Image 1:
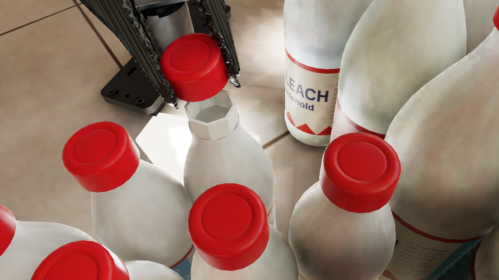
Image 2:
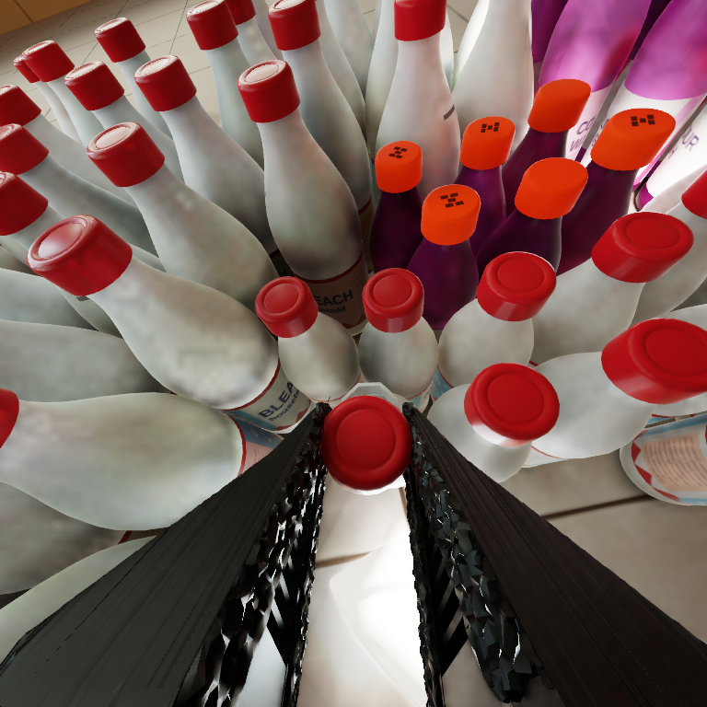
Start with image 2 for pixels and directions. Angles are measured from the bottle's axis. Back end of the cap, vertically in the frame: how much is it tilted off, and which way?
4°, up
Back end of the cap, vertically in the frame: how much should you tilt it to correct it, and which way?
4°, down
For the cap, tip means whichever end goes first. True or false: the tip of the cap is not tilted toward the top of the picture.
True
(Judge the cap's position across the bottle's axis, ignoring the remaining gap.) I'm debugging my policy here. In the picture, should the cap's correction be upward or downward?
Upward
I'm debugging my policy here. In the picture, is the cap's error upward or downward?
Downward
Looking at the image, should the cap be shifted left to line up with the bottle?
No
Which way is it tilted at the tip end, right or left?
left
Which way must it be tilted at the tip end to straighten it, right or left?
right
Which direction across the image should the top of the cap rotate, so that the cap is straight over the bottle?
Left
